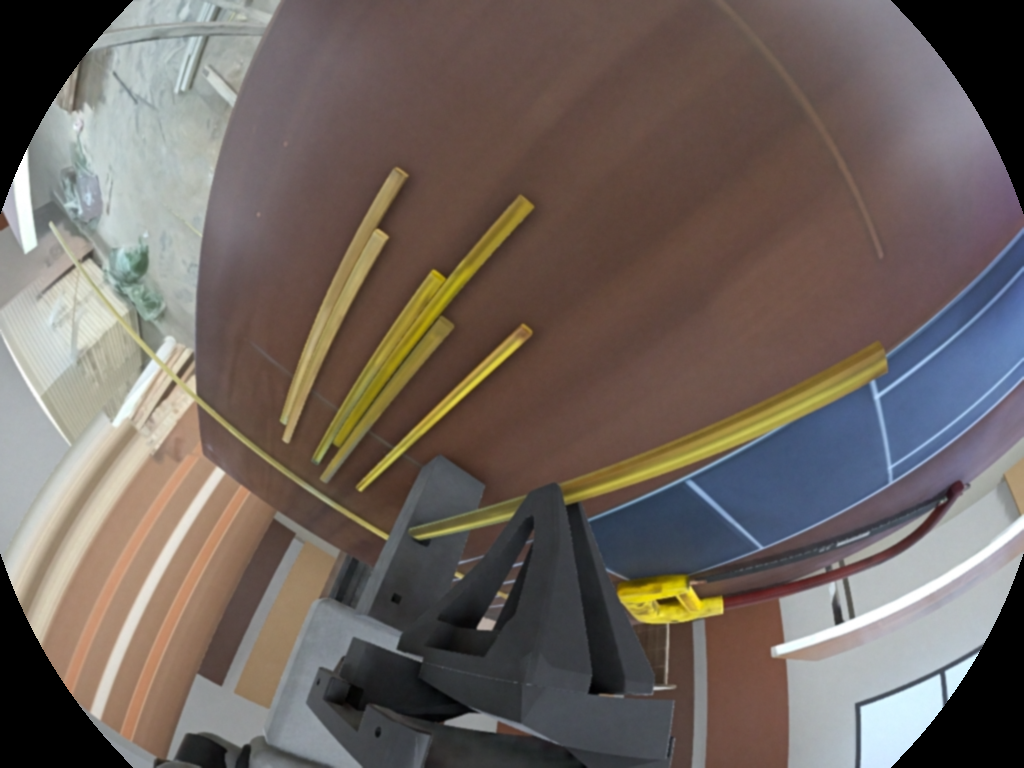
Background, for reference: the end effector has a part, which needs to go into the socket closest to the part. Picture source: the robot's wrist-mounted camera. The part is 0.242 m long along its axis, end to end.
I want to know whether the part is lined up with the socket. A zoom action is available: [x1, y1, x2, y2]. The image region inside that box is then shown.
[380, 480, 480, 580]
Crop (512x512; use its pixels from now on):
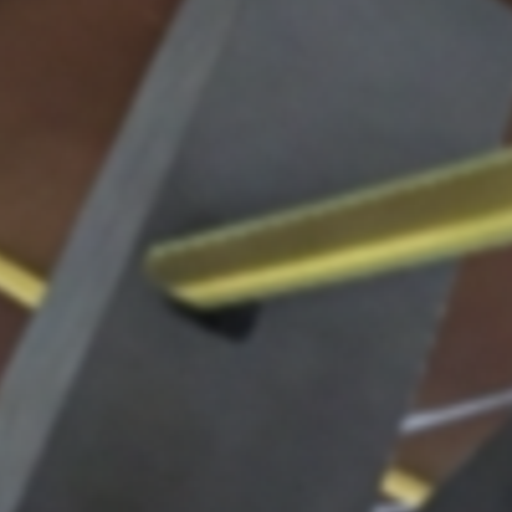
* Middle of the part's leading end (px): (179, 277)
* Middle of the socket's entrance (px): (211, 300)
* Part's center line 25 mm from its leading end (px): (278, 255)
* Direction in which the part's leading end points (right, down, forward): [-0.65, 0.42, 0.63]
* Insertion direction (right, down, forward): [-0.62, 0.51, 0.59]
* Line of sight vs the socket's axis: 29°
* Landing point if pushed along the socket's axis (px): (174, 279)
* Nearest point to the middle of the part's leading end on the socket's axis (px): (217, 298)
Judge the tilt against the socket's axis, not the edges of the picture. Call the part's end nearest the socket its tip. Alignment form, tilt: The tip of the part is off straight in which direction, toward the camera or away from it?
The tip is off straight by 2° away from the camera.
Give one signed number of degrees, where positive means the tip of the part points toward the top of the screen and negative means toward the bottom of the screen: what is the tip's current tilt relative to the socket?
6
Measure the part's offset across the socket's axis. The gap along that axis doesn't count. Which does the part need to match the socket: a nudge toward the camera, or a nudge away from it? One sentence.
It needs a nudge away from the camera.
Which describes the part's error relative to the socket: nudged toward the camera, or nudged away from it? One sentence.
It's nudged toward the camera.
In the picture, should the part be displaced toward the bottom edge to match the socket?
Yes
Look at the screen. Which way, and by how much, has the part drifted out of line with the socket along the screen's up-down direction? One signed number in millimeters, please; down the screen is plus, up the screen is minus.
-4.3 mm
